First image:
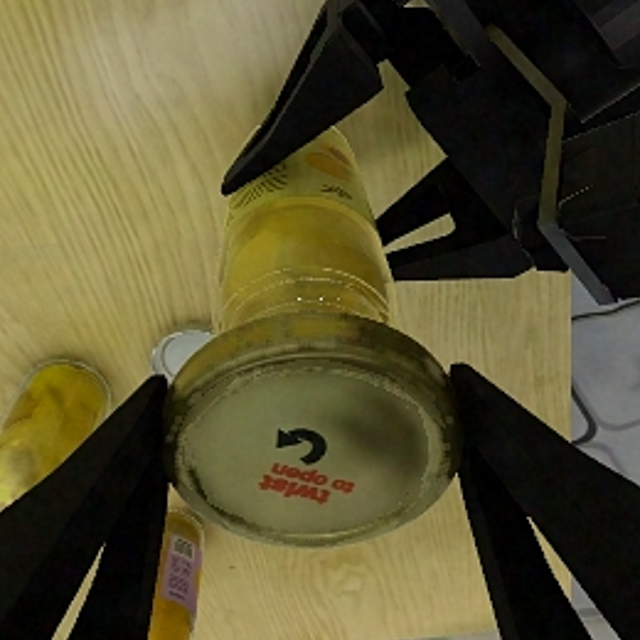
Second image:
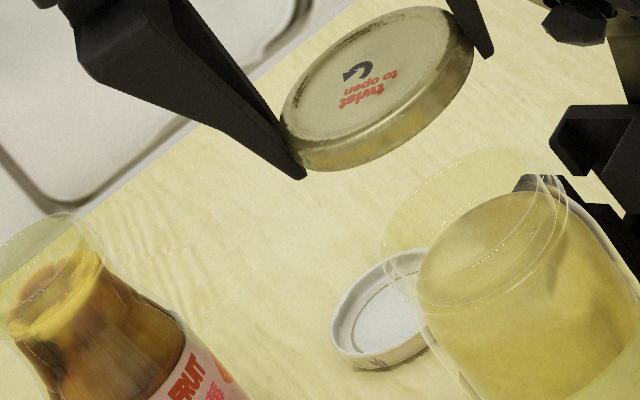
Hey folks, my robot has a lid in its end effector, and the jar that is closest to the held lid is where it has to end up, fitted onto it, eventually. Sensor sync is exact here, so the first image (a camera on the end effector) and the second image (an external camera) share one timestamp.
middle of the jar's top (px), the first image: (307, 375)
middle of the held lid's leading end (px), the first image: (309, 425)
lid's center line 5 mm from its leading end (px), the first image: (310, 446)
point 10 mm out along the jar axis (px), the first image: (309, 405)
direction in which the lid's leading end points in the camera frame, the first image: [0.01, -0.48, 0.88]
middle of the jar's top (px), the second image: (459, 212)
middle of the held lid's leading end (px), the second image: (381, 97)
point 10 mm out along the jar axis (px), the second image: (440, 185)
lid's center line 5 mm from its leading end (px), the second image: (372, 83)
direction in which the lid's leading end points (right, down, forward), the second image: [0.53, 0.69, 0.49]
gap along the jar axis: 32 mm
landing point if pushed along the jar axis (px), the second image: (442, 181)
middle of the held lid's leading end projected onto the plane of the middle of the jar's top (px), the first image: (303, 321)
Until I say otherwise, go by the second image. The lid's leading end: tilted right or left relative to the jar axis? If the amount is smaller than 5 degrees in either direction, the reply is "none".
none
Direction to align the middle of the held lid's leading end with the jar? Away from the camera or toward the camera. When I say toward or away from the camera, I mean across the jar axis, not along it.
toward
